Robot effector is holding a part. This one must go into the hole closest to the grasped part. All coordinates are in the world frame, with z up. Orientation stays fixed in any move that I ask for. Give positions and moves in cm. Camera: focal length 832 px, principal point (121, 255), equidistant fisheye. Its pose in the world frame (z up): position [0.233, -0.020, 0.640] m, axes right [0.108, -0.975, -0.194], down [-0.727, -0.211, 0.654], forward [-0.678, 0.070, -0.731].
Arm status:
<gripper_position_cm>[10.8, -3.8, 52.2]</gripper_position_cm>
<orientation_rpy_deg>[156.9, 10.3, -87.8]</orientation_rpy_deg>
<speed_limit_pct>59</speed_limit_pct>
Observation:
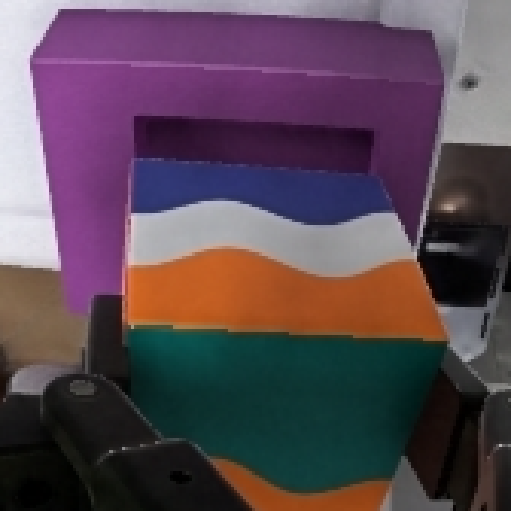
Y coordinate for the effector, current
-3.8
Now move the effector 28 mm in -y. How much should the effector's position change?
[0.0, -2.8, 0.0]
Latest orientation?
[156.9, 10.3, -87.8]
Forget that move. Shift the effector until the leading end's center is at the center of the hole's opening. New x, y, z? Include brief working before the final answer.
Now at [10.8, -3.8, 52.2]
Move by [-0.7, -0.2, -2.7]
x: 10.8 - 0.7 = 10.1
y: -3.8 - 0.2 = -4.0
z: 52.2 - 2.7 = 49.5
Answer: [10.1, -4.0, 49.5]
